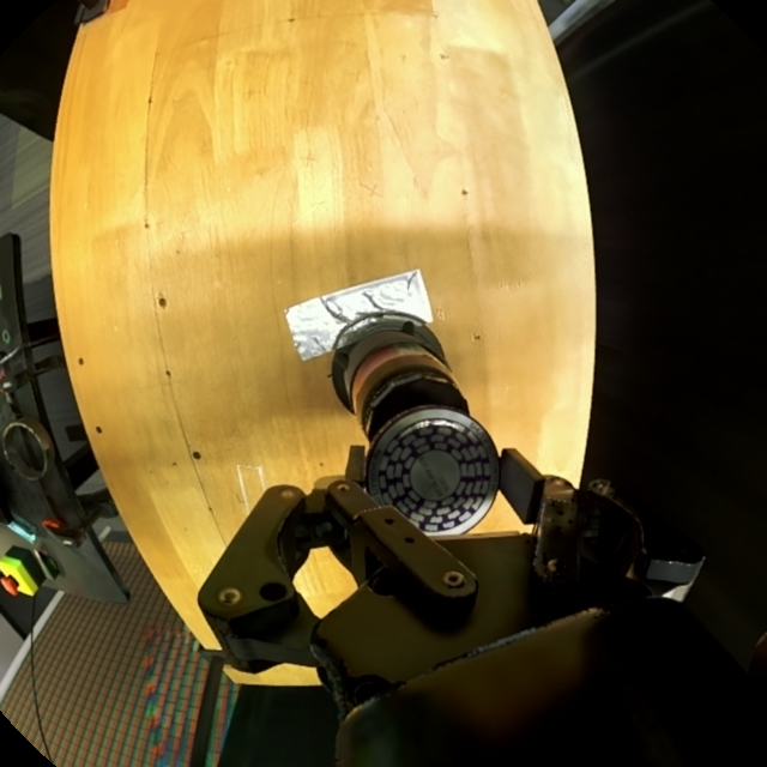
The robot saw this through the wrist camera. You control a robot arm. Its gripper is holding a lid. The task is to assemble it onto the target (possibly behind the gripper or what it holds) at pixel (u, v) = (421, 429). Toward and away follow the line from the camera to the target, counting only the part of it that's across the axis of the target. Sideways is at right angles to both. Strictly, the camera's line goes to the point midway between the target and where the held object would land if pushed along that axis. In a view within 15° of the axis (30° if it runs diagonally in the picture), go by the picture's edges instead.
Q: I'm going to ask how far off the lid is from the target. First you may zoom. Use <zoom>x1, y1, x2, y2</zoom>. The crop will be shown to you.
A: <zoom>270, 310, 540, 580</zoom>
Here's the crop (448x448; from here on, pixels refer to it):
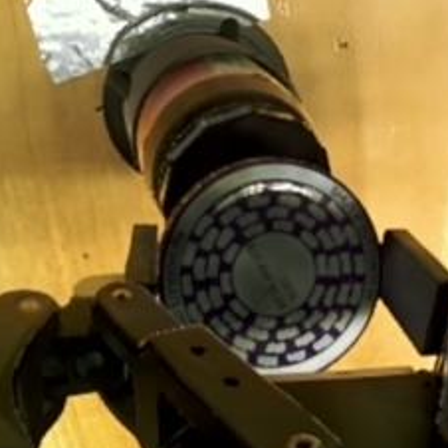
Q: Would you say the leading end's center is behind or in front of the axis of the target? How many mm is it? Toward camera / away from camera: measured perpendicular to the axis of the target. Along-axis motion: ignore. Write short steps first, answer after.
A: Leading end at [269, 271], target at [251, 198]
Gap along the axis ≈ 32.4 mm
Pushed straight on, it lands at [246, 223]
Its miss has a component of 21.0 px away from the viewer
Scale that way ≈ 2.58 px/mm
Offset = 21.0 / 2.58 = 8.1 mm
Answer: behind, 8.1 mm
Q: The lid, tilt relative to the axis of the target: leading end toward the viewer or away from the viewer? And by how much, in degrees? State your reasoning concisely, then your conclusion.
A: Leading end at [269, 271]
10 mm back along its center line: [276, 275]
If it were straight, that would be at [277, 289]
The difference has a component of 11.5 px toward the viewer
At about 2.88 px/mm, that's 11.5 / 2.88 = 4.0 mm
Its back end leans asin(4.0 / 10) = 24° that way, so its leading end points away from the viewer
Answer: away, 24 degrees
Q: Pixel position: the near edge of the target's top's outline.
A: [213, 122]
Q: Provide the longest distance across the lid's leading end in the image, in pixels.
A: 225 px
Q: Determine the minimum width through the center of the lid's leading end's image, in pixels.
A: 216 px
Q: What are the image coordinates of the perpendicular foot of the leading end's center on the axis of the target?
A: [275, 242]
